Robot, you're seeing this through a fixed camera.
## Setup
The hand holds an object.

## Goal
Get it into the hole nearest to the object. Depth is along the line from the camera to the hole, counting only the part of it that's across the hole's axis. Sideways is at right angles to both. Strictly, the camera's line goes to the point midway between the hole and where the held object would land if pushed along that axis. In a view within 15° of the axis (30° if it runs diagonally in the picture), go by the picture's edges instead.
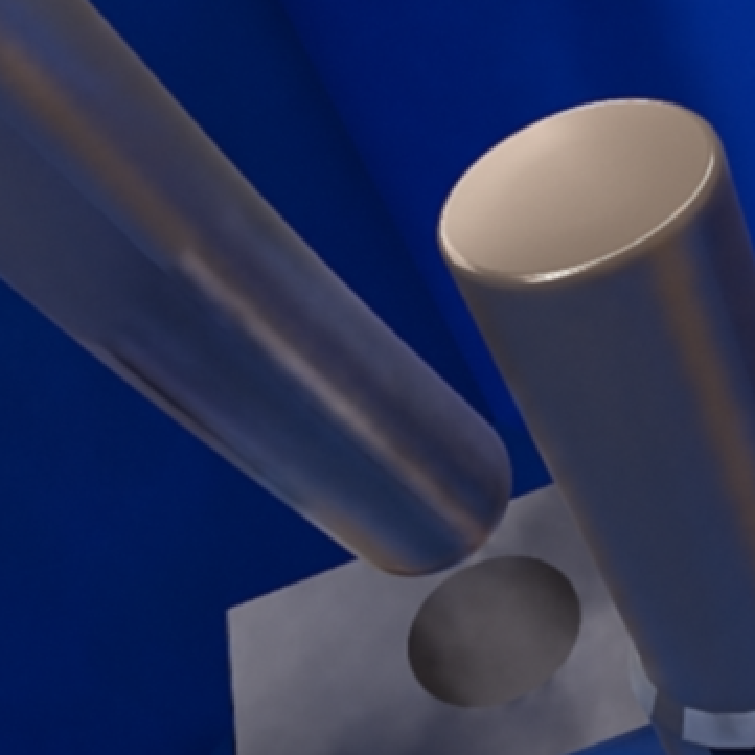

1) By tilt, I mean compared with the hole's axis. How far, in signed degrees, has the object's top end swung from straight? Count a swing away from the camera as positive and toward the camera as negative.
-4°

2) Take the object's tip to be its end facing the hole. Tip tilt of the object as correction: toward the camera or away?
As correction, the tip should be tilted 4° toward the camera.

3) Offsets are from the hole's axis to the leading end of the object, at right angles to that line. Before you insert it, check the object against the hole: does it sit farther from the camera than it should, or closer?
Closer

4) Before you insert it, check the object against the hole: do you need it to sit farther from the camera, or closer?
Farther

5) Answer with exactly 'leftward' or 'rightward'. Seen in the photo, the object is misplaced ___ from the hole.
rightward

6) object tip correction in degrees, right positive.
-11

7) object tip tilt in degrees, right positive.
11
